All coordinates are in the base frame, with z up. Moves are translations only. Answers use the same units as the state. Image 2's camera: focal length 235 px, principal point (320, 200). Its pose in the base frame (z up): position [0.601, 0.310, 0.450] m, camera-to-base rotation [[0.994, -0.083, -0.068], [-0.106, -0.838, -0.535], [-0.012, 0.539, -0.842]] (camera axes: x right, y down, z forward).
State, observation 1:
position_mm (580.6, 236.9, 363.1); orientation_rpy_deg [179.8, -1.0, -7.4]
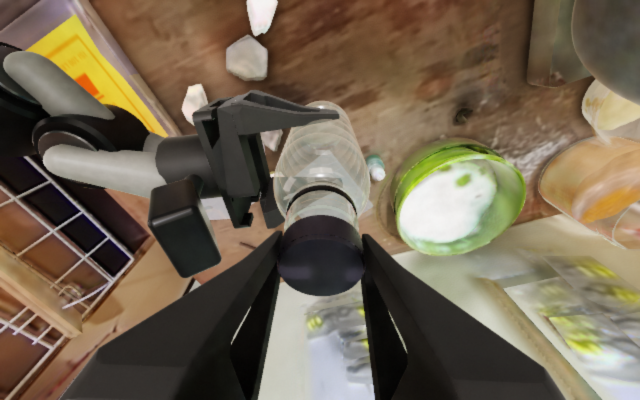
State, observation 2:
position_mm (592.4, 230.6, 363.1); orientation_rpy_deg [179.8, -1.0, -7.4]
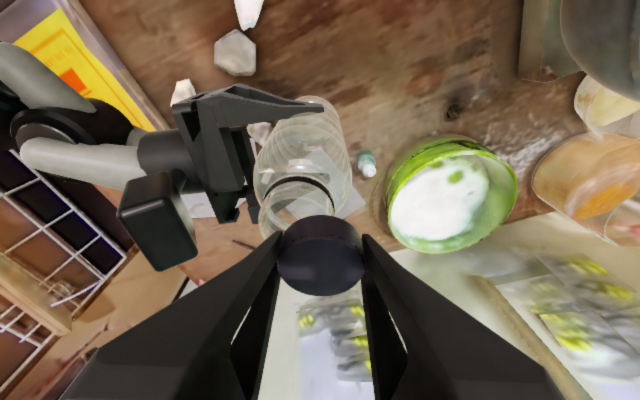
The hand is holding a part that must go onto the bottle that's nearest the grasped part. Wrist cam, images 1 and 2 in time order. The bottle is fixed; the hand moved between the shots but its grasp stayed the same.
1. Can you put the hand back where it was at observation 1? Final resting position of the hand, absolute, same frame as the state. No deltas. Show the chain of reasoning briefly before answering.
Now at (592.4, 230.6, 363.1)
Move by (-11.8, 6.3, 0.0)
x: 592.4 - 11.8 = 580.6
y: 230.6 + 6.3 = 236.9
z: 363.1 + 0.0 = 363.1
=> (580.6, 236.9, 363.1)
